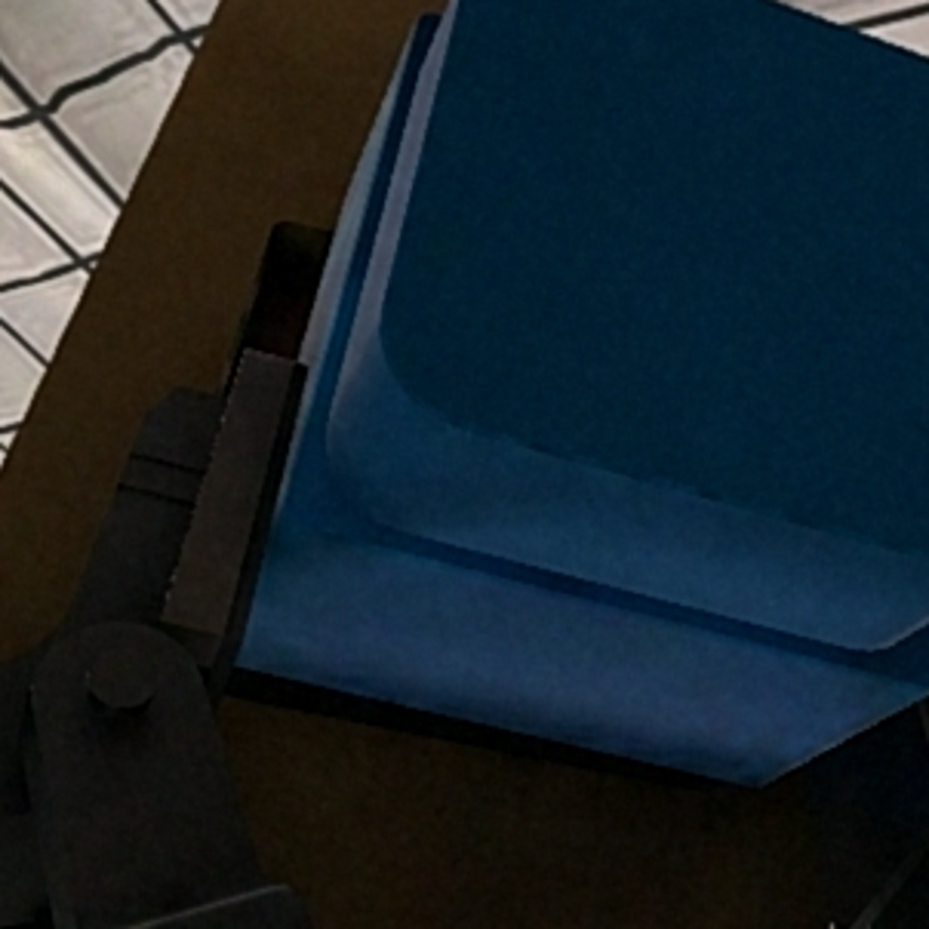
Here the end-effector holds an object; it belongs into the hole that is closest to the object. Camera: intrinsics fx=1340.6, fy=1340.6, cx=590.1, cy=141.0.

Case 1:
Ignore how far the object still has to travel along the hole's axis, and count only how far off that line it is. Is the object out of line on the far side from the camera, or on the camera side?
On the camera side, 0.8 mm.
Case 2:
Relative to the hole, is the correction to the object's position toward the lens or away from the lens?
Away from the lens
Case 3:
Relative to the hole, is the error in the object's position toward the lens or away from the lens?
Toward the lens
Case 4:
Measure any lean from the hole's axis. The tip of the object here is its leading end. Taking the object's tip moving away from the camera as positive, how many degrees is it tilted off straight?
5.5°
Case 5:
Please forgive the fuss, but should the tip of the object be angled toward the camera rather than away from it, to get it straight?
Yes
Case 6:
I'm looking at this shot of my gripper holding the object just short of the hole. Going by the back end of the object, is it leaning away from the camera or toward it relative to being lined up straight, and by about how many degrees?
Toward the camera, 5.5°
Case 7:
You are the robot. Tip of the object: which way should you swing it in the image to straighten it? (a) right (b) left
a
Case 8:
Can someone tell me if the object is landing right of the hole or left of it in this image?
It's landing right of it.
